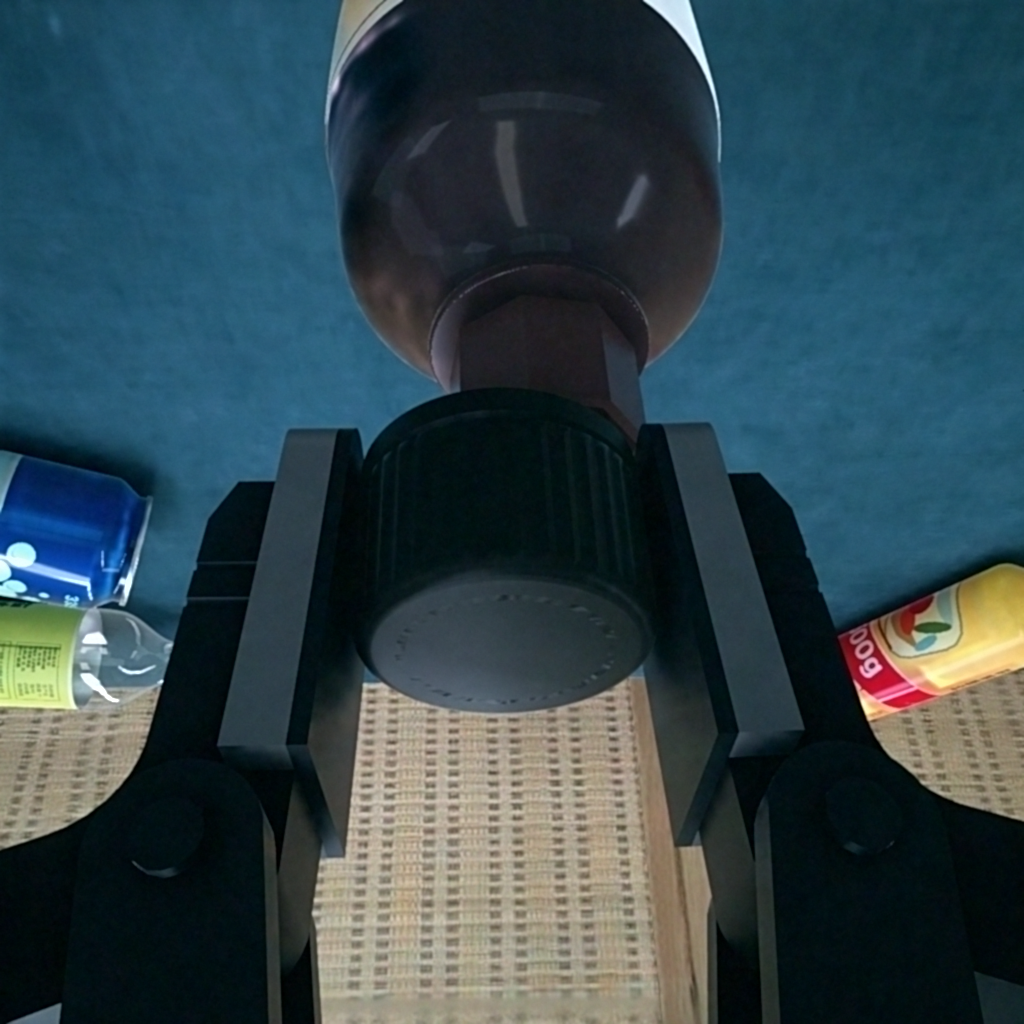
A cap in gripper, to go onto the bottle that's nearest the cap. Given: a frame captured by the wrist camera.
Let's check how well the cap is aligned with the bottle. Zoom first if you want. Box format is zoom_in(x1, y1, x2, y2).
zoom_in(150, 110, 740, 700)
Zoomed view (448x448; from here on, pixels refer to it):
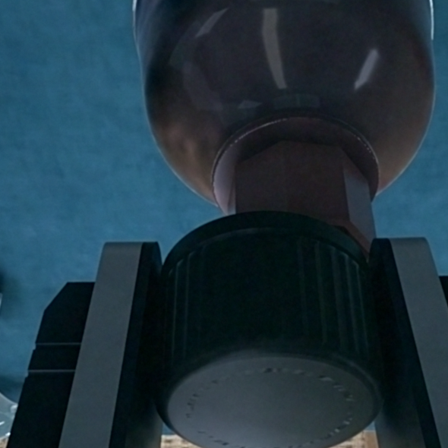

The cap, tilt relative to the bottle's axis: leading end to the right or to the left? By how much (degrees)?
left, 1 deg

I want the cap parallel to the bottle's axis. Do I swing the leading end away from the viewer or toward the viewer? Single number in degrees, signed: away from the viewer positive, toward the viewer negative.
-3

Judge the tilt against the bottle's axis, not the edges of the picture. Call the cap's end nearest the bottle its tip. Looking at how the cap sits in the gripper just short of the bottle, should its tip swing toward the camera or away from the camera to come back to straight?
Its tip should swing 3° toward the camera.

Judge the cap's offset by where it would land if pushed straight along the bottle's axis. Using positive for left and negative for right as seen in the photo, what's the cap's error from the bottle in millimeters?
+5.7 mm

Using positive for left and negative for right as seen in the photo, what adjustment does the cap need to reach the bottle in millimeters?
-5.7 mm

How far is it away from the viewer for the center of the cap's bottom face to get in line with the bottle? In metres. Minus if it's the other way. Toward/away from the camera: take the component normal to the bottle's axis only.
0.0111

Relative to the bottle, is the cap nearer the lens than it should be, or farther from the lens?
Nearer
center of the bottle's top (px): [302, 265]
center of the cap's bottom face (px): [265, 287]
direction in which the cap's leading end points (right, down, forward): [-0.04, -0.80, 0.59]
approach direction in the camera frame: [-0.03, -0.83, 0.56]
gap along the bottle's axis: 0.0120 m
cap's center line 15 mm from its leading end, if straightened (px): [268, 382]
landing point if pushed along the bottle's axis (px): [264, 222]
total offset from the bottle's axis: 0.0125 m
